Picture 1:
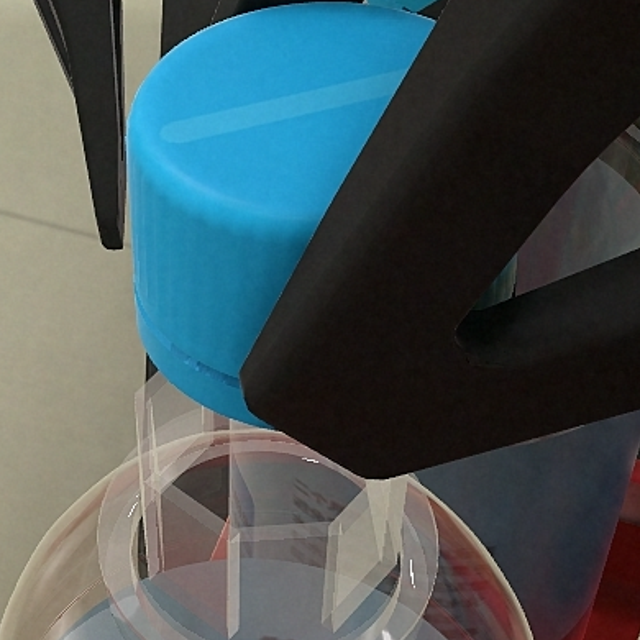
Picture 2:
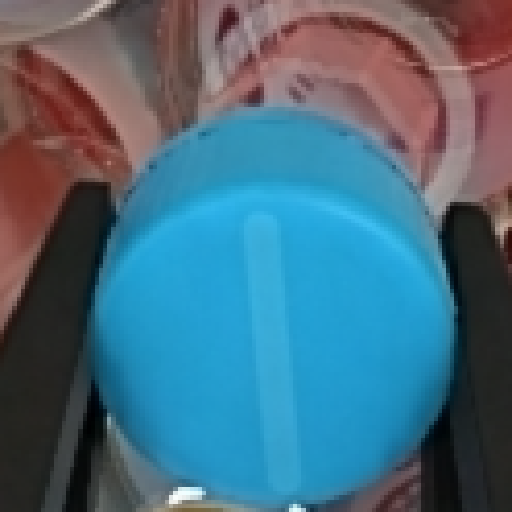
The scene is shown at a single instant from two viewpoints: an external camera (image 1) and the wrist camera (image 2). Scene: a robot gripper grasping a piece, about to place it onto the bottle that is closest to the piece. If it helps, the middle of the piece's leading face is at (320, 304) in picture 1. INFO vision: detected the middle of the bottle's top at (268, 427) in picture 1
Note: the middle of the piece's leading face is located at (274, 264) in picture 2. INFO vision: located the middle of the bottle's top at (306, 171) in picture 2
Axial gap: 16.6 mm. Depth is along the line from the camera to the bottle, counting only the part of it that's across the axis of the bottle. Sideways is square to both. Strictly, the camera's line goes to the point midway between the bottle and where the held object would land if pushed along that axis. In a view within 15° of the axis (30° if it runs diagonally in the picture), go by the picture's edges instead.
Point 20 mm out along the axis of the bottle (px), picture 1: (272, 286)
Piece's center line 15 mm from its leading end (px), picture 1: (320, 157)
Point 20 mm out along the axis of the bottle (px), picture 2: (267, 235)
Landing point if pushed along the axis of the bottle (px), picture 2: (305, 208)
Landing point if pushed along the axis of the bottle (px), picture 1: (313, 419)

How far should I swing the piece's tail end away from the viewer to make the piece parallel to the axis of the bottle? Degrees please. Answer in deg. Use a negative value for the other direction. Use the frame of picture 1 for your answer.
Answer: -11

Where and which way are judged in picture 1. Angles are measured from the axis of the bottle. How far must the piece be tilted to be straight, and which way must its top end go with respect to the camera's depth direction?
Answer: 11 degrees, top end toward the camera

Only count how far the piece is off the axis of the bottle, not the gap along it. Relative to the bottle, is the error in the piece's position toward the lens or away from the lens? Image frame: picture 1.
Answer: Away from the lens

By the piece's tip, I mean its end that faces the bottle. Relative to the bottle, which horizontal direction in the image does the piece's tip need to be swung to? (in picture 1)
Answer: Left

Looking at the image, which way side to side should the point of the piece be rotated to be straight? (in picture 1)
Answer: Left

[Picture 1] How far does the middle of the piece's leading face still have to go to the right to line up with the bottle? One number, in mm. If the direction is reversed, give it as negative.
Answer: -3.8

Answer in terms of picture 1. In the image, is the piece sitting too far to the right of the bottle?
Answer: Yes

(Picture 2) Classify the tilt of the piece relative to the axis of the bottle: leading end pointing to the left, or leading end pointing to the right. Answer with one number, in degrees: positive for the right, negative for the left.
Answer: -10

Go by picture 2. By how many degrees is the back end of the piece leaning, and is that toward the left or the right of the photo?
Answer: 10°, toward the right.

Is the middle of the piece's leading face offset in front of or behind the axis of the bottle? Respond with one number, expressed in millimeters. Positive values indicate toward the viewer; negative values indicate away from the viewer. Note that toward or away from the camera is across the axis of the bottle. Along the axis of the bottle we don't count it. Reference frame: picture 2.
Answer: -3.5

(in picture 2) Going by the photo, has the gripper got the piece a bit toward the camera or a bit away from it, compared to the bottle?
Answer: A bit away from the camera, 3.5 mm.
